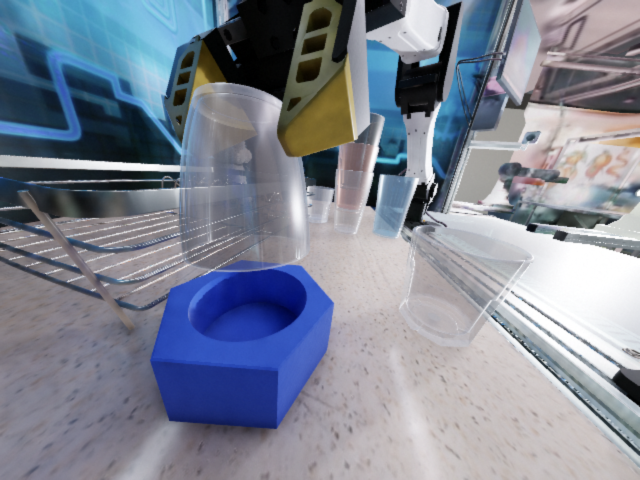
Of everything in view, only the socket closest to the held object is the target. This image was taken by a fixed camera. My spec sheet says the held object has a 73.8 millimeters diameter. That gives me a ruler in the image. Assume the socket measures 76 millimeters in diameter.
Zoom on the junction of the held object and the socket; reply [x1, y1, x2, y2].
[30, 10, 390, 370]
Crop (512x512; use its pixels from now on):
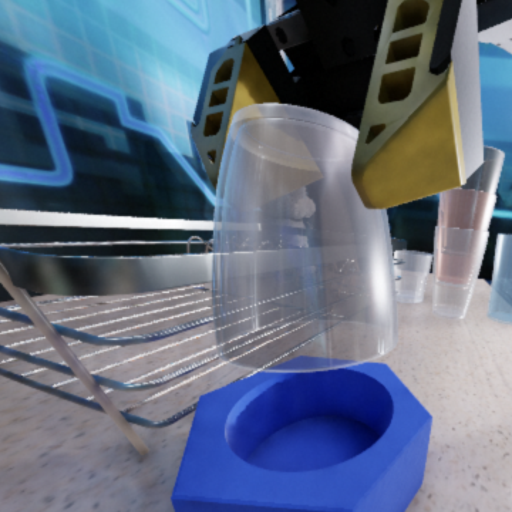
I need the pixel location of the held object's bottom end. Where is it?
(316, 339)
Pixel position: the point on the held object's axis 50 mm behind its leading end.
(310, 222)
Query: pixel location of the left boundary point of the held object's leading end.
(220, 345)
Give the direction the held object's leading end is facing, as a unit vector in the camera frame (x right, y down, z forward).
[-0.04, 0.97, 0.25]
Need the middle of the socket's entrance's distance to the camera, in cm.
14.5 cm
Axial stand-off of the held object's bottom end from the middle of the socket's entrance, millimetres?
36 mm
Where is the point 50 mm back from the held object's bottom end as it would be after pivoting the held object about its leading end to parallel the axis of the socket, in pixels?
(313, 222)
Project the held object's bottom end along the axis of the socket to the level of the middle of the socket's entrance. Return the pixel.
(318, 404)
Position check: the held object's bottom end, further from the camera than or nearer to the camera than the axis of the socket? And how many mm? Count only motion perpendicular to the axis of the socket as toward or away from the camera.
Further, 1 mm
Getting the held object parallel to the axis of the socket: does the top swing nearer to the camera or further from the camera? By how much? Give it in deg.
Nearer, 7°
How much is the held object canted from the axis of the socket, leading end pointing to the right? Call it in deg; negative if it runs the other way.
1
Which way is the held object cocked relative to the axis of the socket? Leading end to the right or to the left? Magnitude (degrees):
Right, 1°
